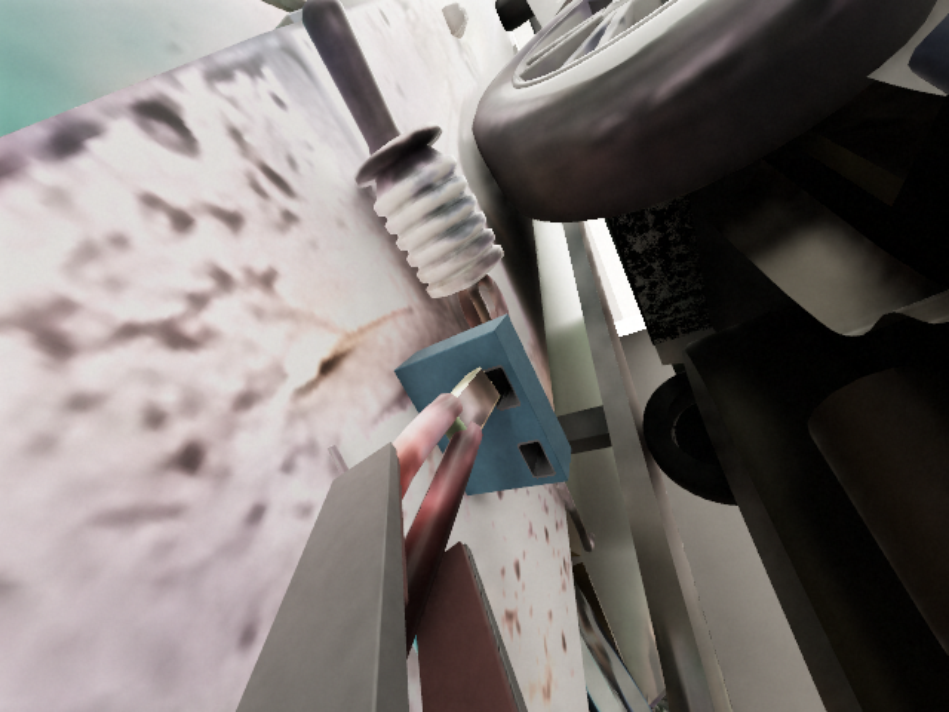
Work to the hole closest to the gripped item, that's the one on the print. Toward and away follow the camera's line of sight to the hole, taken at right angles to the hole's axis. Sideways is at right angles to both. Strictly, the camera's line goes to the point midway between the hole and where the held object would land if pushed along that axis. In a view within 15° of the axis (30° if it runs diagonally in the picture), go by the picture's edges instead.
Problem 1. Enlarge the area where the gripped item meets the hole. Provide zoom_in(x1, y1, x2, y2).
zoom_in(370, 300, 570, 500)
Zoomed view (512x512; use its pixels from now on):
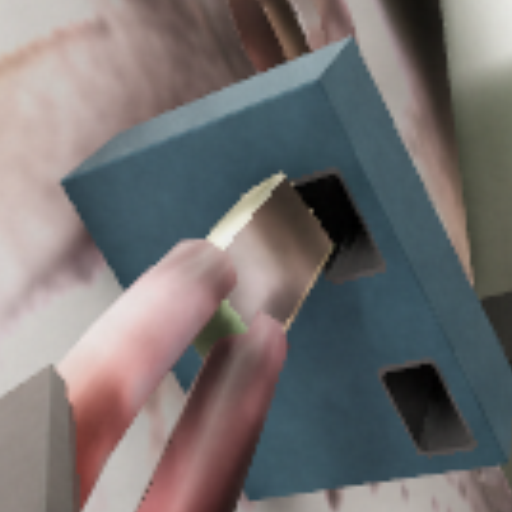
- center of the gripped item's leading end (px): (289, 214)
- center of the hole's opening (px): (333, 227)
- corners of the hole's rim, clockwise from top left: (283, 190), (336, 172), (383, 265), (330, 280)
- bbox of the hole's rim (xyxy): [283, 172, 383, 280]
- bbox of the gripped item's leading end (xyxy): [248, 171, 329, 255]
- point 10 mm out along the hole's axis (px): (322, 248)
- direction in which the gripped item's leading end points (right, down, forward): [0.26, -0.37, 0.89]
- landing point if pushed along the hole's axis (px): (300, 197)
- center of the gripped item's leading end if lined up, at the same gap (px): (323, 246)

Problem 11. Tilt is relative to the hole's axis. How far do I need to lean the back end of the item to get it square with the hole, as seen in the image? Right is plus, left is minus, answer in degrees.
-2°

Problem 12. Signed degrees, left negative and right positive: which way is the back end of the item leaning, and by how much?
+2°

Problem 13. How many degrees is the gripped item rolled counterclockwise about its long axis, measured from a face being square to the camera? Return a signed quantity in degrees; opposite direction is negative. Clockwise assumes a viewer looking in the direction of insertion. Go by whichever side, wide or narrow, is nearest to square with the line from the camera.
-28

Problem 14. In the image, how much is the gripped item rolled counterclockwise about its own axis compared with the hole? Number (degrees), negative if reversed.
11

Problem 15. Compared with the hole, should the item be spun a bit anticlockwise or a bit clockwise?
clockwise

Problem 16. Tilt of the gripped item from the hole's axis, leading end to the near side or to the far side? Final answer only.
far side

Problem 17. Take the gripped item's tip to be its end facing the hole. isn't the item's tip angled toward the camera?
no
